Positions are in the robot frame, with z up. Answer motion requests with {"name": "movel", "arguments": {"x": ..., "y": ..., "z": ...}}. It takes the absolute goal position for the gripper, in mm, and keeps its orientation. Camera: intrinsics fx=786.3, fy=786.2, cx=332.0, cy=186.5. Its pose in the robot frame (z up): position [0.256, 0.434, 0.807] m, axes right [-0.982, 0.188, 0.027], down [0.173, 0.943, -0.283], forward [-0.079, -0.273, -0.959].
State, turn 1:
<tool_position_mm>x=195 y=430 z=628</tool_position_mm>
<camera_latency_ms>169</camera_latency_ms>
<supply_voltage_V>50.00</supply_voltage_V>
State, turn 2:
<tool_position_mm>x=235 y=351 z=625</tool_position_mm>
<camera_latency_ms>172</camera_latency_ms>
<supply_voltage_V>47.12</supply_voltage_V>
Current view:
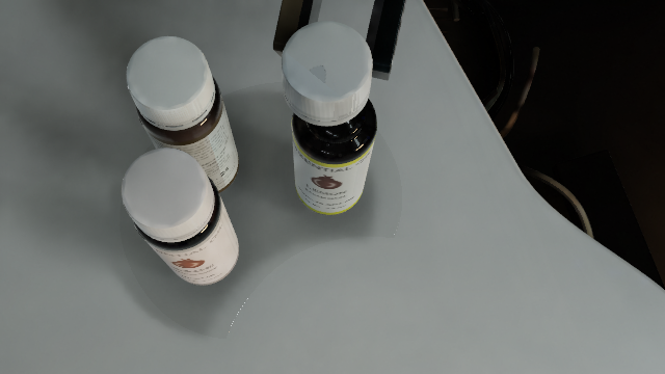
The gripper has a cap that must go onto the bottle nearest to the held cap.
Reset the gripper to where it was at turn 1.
{"name": "movel", "arguments": {"x": 195, "y": 430, "z": 628}}
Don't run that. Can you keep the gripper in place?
{"name": "movel", "arguments": {"x": 235, "y": 351, "z": 625}}
